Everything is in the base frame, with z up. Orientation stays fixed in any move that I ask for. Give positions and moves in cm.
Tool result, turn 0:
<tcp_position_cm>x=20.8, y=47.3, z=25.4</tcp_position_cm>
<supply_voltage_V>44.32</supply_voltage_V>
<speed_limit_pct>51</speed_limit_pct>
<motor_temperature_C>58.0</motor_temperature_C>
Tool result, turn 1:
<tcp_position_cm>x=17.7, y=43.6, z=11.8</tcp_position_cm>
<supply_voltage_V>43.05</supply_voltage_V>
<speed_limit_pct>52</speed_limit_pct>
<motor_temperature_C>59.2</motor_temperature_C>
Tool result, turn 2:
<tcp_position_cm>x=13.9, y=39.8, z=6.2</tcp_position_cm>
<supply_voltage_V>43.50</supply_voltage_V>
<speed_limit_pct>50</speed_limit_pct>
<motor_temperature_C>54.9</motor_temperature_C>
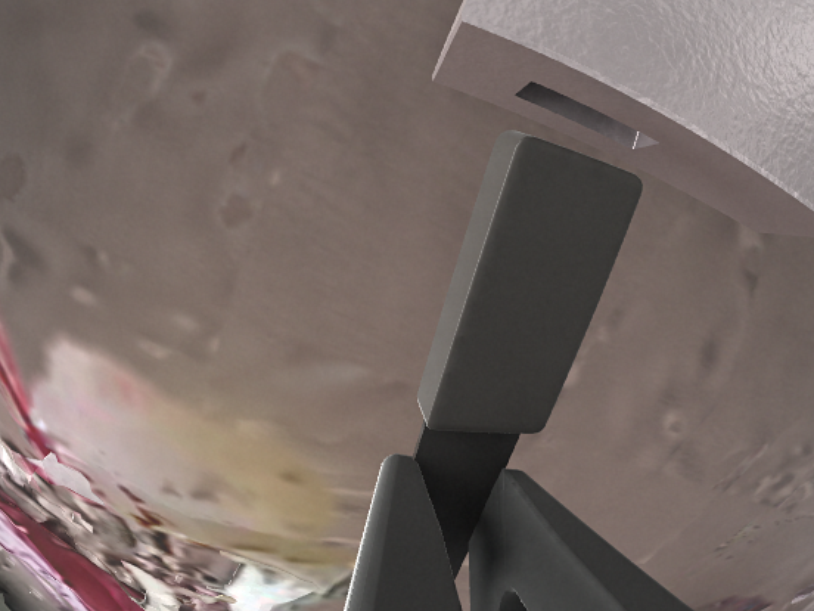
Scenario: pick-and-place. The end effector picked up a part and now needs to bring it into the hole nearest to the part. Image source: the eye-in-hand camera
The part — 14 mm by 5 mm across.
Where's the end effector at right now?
x=13.9, y=39.8, z=6.2
